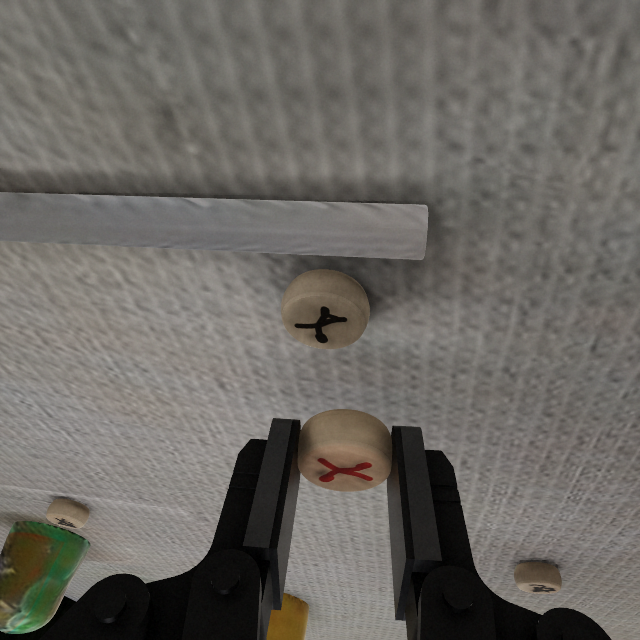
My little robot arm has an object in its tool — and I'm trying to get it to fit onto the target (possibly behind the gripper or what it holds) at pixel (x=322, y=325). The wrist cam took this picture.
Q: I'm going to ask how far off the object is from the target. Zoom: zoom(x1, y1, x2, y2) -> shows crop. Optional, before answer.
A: zoom(200, 250, 500, 550)
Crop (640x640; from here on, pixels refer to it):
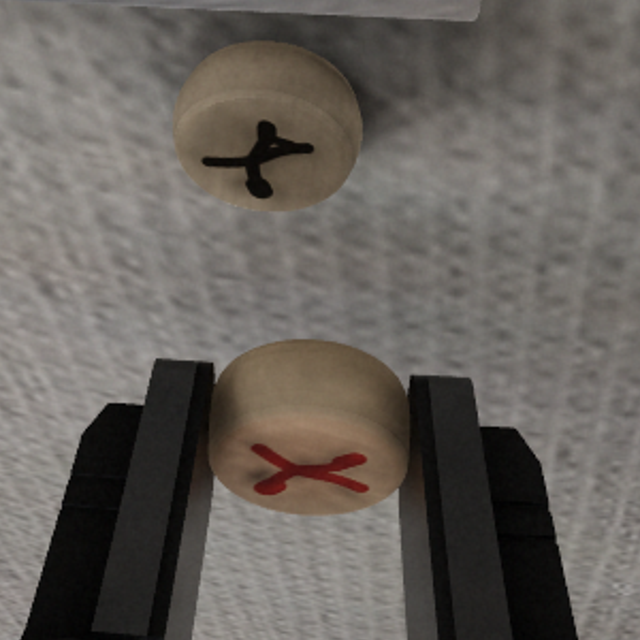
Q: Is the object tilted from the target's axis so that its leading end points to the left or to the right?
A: Left
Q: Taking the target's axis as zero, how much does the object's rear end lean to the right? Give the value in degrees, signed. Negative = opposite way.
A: 3
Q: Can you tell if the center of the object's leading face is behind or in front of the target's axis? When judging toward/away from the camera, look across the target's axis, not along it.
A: Behind
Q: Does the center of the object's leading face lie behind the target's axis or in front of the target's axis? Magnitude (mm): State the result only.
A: Behind, 13.8 mm
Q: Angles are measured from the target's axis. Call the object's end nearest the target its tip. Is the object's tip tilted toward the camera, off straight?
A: No.
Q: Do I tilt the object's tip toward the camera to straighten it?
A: Yes.
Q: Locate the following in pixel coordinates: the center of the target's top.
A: (261, 160)
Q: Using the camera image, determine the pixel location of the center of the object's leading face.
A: (310, 390)
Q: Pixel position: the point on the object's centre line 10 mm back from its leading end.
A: (307, 462)
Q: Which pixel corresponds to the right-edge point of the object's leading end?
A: (405, 400)
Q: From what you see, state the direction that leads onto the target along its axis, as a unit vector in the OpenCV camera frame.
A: [0.14, -0.74, 0.66]
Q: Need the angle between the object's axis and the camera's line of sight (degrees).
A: 56°
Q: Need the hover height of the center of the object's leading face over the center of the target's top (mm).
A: 24.3 mm
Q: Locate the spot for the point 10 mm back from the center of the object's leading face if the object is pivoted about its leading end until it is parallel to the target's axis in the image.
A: (301, 465)
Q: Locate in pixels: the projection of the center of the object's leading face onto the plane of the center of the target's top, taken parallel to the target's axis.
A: (328, 235)
